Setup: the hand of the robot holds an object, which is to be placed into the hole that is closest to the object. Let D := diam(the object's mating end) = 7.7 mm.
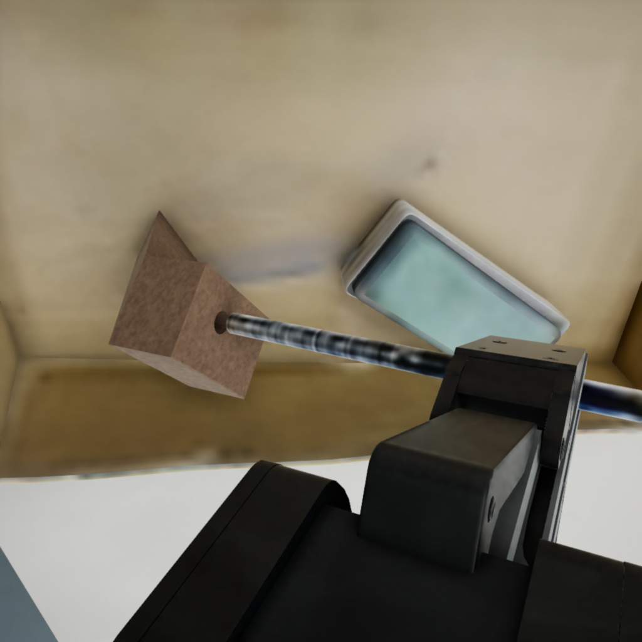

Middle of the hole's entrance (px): [221, 322]
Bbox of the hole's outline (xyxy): [214, 310, 228, 334]
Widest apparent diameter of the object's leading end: 21 px
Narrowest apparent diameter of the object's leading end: 13 px
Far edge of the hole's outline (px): [228, 323]
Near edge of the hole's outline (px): [214, 321]
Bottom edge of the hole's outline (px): [219, 334]
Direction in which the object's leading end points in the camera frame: [-0.86, -0.16, 0.49]
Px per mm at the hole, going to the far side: 1.6
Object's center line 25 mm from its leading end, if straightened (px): [289, 332]
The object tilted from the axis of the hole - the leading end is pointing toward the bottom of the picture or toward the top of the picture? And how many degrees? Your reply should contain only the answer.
2° up
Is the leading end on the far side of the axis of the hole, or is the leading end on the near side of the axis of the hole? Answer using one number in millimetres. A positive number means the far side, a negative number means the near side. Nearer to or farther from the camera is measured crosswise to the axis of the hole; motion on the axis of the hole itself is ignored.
1.5
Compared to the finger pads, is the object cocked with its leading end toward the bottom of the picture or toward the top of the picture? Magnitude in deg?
0°
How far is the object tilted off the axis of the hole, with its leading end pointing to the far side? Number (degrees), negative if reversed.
4
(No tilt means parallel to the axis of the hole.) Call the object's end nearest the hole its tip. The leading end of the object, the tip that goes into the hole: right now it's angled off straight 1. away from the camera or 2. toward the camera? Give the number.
1
